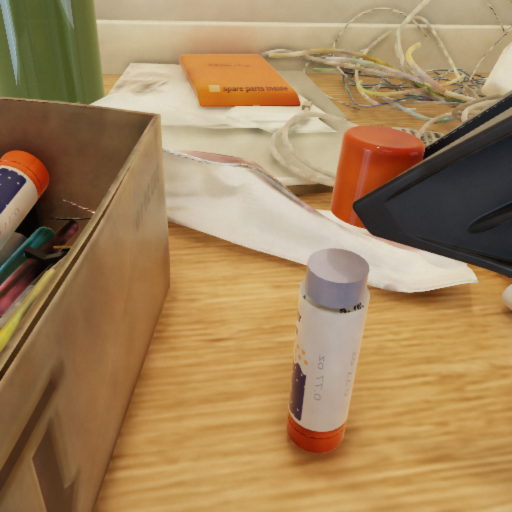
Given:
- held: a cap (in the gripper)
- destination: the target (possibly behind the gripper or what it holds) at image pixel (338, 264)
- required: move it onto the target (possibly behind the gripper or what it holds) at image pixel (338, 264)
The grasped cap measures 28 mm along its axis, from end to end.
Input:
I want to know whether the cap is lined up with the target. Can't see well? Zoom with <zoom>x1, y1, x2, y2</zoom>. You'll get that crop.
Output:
<zoom>200, 100, 430, 330</zoom>
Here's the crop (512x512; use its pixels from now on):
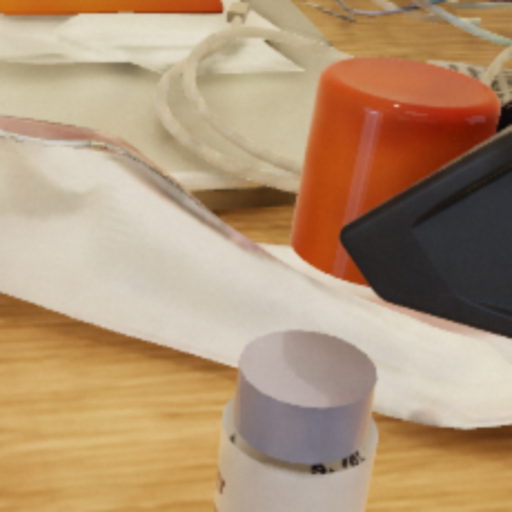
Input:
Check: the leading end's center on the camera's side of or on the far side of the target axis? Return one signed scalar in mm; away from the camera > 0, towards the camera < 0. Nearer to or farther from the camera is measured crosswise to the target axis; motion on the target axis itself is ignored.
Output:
+8.0
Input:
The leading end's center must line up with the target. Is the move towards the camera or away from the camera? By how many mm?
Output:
Towards, 8.0 mm
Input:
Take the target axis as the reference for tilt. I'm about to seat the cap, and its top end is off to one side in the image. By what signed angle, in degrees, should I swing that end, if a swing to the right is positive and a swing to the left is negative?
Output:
-2°
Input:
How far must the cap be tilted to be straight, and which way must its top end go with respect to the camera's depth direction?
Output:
5 degrees, top end toward the camera
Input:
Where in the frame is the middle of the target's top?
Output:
(308, 366)
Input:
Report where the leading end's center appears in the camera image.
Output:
(375, 253)
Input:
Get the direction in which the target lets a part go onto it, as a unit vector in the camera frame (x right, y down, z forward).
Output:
[-0.05, 0.83, 0.55]
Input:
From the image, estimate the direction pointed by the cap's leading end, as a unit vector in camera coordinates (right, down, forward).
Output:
[-0.10, 0.87, 0.48]
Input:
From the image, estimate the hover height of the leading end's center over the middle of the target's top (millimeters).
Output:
17.6 mm
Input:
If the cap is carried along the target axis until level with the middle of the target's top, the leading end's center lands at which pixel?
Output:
(358, 347)
